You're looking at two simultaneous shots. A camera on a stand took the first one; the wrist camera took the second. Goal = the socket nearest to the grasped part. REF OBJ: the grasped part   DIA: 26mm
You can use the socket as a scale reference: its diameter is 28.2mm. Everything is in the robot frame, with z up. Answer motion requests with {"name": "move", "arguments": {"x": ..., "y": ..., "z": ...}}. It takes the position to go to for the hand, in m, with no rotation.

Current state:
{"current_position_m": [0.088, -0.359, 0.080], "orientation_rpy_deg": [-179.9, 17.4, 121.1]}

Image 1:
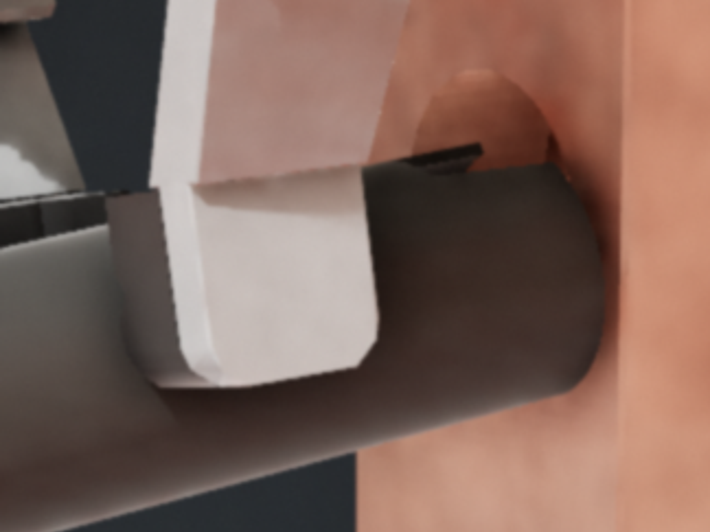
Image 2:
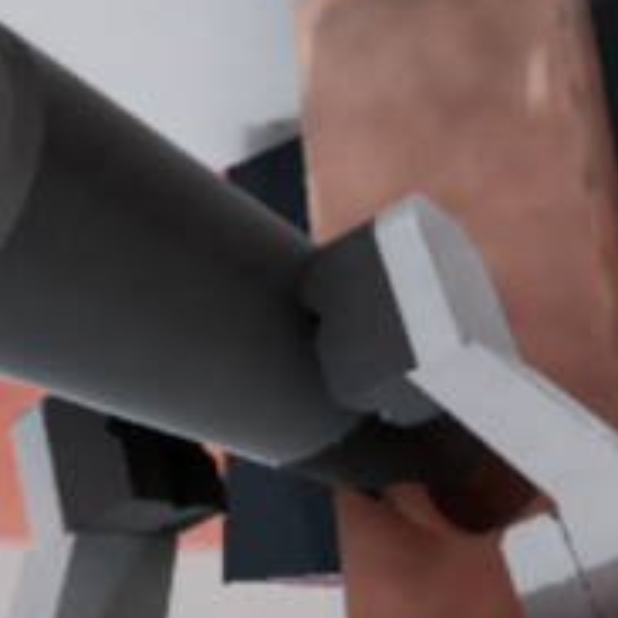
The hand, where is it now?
[0.088, -0.359, 0.080]

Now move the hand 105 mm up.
{"name": "move", "arguments": {"x": 0.088, "y": -0.359, "z": 0.185}}

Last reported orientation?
[-179.9, 17.4, 121.1]
